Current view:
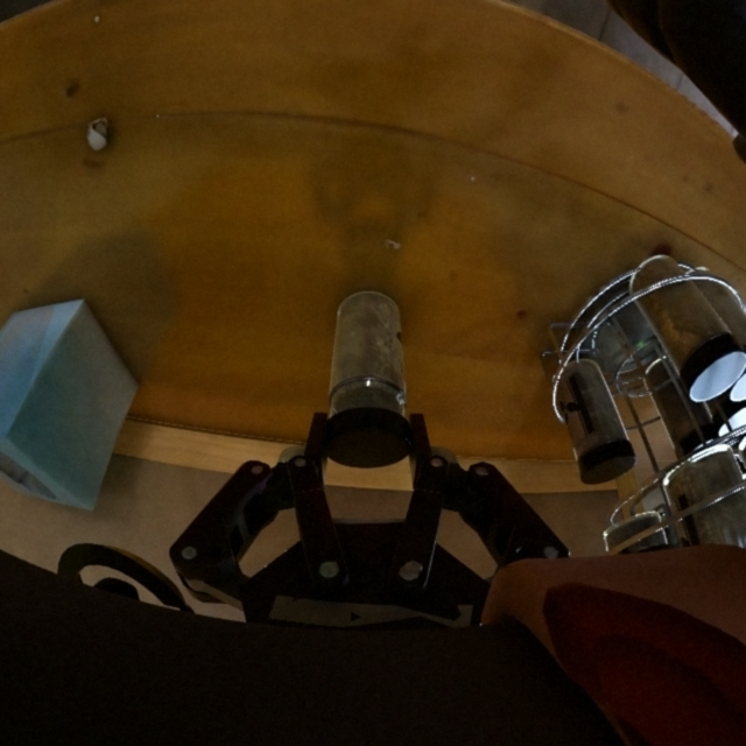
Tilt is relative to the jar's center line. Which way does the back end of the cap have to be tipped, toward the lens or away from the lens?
Toward the lens

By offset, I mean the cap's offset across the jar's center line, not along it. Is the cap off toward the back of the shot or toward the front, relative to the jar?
Toward the front
